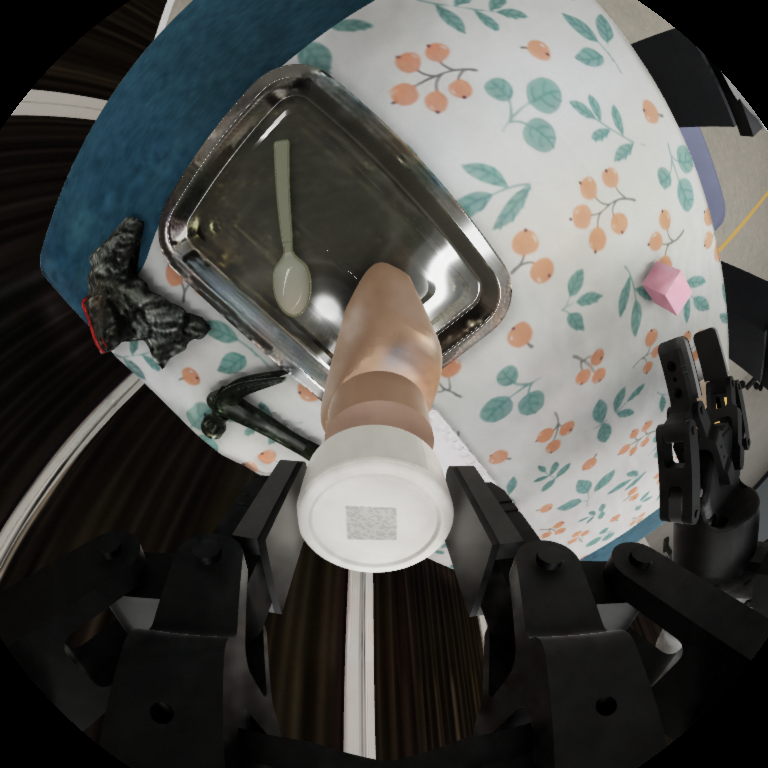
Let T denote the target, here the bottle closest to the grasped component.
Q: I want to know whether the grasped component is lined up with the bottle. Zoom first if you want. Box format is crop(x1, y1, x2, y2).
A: crop(250, 350, 490, 590)
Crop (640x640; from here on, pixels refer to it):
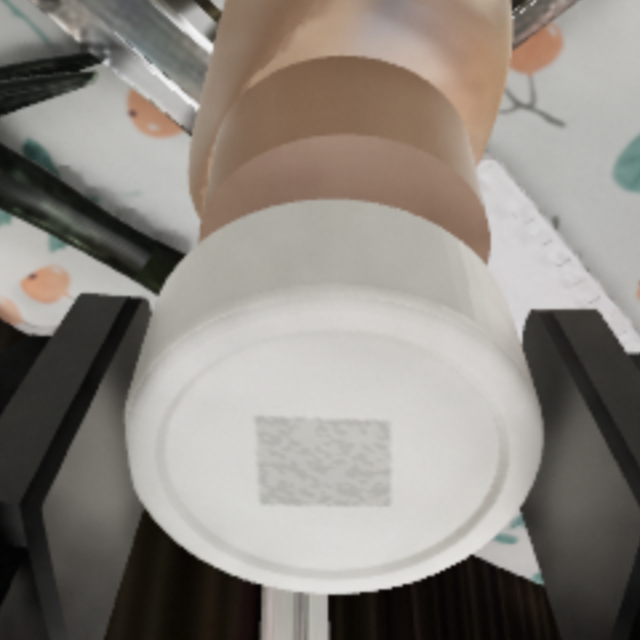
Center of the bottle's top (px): [345, 256]
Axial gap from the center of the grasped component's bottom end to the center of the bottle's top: 15.9 mm
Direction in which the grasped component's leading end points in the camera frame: [-0.03, -0.32, 0.95]

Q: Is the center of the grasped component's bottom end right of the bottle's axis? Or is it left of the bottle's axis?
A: Left

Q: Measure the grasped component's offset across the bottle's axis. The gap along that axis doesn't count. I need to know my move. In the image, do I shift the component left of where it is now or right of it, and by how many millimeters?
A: Right of it, 1.7 mm

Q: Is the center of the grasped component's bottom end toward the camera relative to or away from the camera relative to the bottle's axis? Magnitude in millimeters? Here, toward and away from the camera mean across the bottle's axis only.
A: Away, 1.5 mm

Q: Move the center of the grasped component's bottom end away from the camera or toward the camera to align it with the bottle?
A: Toward

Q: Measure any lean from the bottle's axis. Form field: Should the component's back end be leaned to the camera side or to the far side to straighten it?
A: The back end should be leaned 13° to the far side.

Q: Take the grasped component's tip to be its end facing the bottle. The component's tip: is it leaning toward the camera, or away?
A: away
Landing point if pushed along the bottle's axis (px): [331, 265]
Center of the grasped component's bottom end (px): [331, 362]
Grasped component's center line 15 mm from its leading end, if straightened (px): [332, 473]
